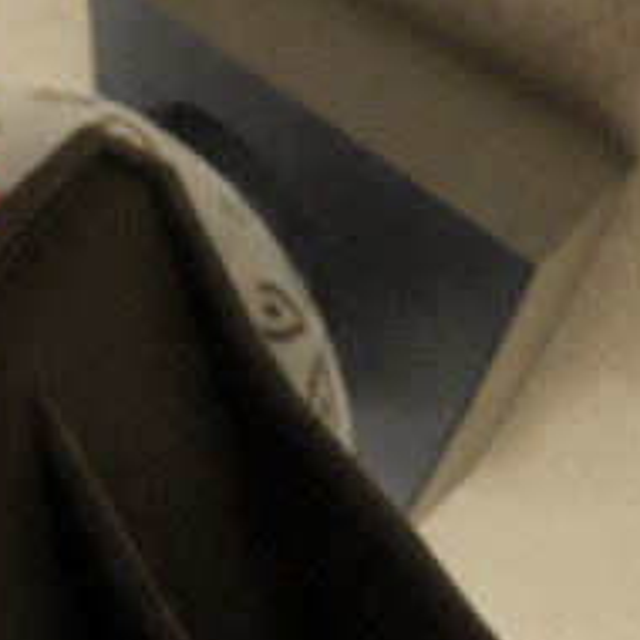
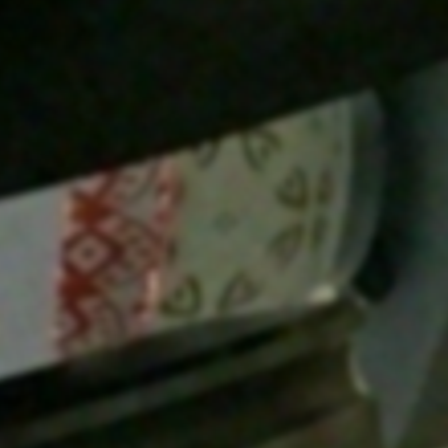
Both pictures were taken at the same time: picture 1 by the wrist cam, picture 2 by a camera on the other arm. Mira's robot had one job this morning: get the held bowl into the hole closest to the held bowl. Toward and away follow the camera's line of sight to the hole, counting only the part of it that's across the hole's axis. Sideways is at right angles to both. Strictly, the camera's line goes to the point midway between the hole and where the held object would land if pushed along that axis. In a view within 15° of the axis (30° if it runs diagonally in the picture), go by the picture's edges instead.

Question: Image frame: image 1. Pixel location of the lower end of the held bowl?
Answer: (214,278)

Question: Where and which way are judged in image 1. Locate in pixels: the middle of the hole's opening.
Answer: (218,244)

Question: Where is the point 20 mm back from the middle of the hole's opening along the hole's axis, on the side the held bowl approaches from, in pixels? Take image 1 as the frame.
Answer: (135,293)

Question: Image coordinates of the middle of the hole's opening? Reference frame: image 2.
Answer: (363,183)

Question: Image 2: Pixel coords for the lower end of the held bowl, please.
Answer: (351,182)

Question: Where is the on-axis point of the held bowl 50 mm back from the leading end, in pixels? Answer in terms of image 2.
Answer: (147,190)

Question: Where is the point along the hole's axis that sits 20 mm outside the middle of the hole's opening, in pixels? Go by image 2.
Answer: (284,203)

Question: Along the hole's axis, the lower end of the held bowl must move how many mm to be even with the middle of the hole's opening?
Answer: 4.7 mm

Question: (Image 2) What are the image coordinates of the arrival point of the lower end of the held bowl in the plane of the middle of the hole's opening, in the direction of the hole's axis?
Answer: (369,177)

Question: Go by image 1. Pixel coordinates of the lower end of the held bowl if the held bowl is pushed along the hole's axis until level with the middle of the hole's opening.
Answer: (233,267)

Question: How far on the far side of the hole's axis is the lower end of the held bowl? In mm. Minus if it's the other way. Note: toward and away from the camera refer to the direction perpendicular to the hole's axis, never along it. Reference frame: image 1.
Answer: -0.4

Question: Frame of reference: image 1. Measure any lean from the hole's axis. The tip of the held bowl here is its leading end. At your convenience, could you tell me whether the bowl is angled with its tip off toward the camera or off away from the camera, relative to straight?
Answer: Away

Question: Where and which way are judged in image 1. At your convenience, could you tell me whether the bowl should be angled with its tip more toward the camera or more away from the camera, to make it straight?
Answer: Toward
